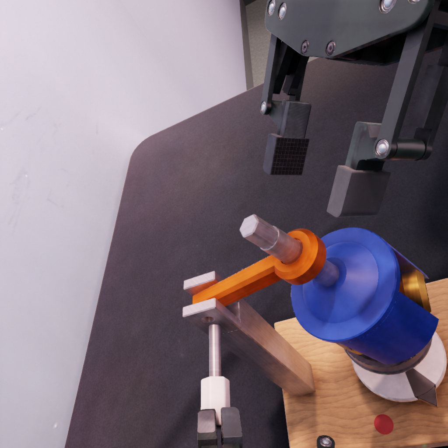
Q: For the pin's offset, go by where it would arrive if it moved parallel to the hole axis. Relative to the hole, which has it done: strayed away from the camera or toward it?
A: away
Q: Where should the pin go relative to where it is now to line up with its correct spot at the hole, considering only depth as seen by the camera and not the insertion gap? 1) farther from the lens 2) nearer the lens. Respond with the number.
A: 2
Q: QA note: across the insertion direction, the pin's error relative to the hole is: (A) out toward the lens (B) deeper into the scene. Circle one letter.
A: B
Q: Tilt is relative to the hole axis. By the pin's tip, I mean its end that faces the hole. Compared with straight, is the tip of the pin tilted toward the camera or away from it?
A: The tip is tilted 4° toward the camera.
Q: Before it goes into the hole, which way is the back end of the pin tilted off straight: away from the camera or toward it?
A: The back end is tilted 4° away from the camera.
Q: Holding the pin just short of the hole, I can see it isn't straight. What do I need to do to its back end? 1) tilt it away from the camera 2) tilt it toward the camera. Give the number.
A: 2
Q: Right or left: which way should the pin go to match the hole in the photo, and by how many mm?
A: Left, 3.5 mm
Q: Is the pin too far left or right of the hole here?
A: right
